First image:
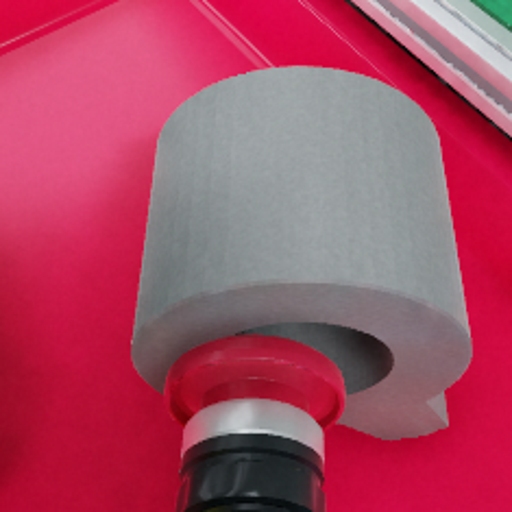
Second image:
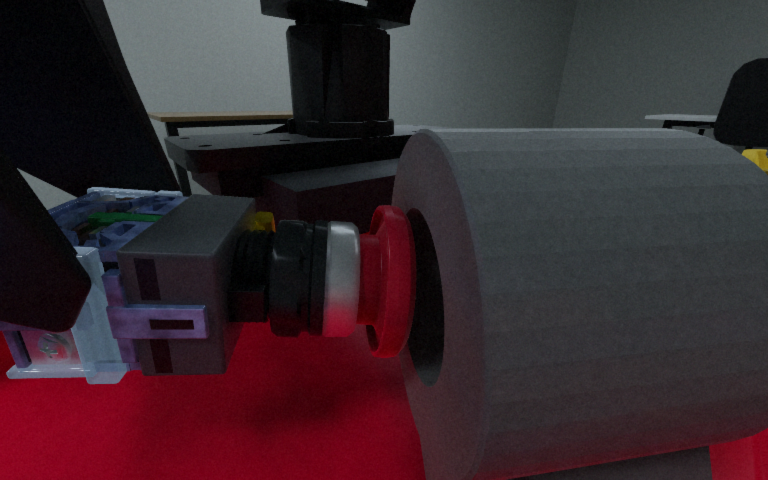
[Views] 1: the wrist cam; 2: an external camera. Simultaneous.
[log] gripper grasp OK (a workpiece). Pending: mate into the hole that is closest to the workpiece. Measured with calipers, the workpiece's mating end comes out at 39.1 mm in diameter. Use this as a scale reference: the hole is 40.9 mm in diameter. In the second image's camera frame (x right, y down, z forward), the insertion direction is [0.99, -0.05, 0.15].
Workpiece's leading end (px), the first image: (255, 371)
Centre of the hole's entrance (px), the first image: (301, 364)
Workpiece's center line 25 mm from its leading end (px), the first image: (251, 487)
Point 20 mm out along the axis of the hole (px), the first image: (302, 459)
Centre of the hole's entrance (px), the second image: (416, 293)
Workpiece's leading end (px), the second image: (403, 280)
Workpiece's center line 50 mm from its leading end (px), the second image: (201, 273)
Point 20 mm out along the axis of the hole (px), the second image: (331, 300)
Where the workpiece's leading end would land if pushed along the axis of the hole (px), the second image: (406, 279)
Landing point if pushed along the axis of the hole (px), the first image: (255, 367)
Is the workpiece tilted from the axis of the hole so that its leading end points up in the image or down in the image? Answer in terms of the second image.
Down
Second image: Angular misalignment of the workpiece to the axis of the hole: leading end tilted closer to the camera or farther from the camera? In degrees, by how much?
Farther, 3 deg
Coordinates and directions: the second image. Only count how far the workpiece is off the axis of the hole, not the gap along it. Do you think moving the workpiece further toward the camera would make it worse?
No
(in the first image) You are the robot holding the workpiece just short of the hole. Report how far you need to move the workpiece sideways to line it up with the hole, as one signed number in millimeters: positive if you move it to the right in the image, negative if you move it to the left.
+10.0 mm
